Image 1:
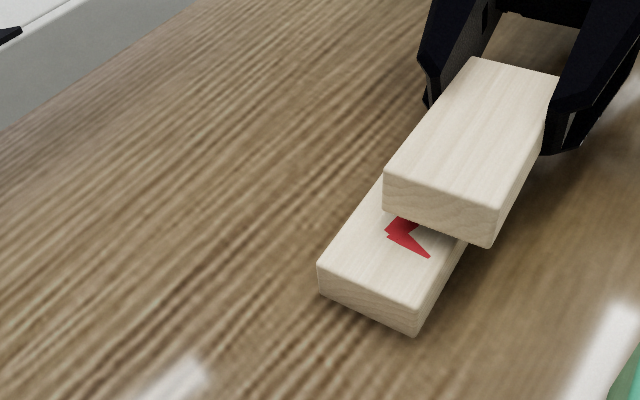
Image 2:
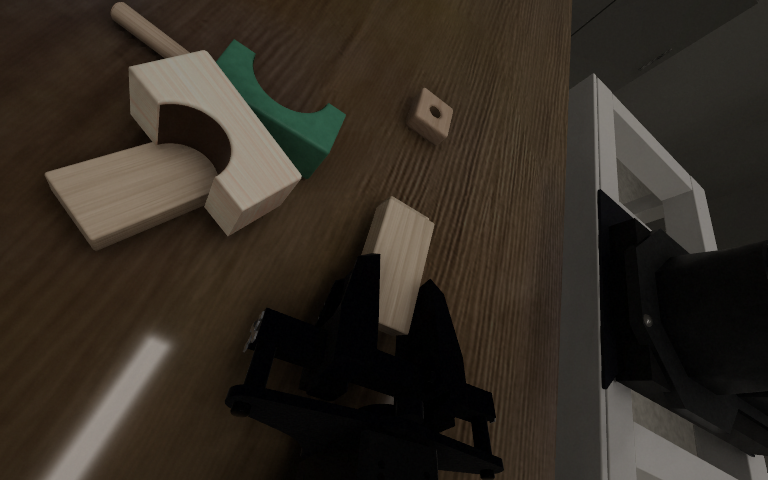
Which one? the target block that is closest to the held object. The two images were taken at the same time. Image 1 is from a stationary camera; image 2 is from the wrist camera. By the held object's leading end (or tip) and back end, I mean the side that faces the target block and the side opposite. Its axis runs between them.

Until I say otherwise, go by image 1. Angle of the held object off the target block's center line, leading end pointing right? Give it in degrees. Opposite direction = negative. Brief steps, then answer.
Leading end at (475, 162)
10 mm back along its center line: (480, 131)
If it were straight, that would be at (479, 133)
The difference has a component of 0.9 px right
At about 4.06 px/mm, that's 0.9 / 4.06 = 0.2 mm
Its back end leans asin(0.2 / 10) = 1° that way, so its leading end points left
Answer: -1
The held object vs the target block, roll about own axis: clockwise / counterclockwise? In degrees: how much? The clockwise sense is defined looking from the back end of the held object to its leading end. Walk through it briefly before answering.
Across its leading end, its midline runs from (426, 146) to (527, 178)
Matched to the target block, that would run from (427, 146) to (526, 178)
So it's rolled about 1° counterclockwise
Answer: counterclockwise, 1°
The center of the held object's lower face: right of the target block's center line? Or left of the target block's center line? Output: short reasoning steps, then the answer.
Leading end at (475, 162), target block at (416, 204)
Gap along the axis ≈ 4.6 mm
Pushed straight on, it lands at (473, 174)
Its miss has a component of 53.0 px right
Scale that way ≈ 3.83 px/mm
Offset = 53.0 / 3.83 = 13.8 mm
Answer: right
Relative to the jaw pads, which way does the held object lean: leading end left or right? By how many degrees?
right, 1°
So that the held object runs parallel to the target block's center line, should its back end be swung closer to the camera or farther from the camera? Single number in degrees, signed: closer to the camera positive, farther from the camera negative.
+4
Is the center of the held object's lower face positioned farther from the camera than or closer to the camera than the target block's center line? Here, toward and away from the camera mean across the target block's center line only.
farther
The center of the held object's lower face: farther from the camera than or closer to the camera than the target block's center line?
farther
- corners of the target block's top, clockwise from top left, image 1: (415, 124), (507, 153), (417, 310), (312, 262)
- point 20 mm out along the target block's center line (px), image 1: (420, 147)
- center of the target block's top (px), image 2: (400, 249)
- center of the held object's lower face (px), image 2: (383, 268)
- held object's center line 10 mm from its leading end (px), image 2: (394, 264)
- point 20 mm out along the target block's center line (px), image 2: (423, 237)
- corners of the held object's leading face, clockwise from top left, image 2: (376, 206), (419, 230), (392, 336), (340, 315)
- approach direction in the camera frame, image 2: [-0.53, 0.31, 0.79]
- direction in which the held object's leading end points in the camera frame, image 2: [-0.51, 0.25, 0.82]
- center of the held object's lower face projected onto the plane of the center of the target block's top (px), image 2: (379, 271)
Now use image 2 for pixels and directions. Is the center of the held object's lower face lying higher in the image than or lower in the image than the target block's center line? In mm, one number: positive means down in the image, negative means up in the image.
+4.9
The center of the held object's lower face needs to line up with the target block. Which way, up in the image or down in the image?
up
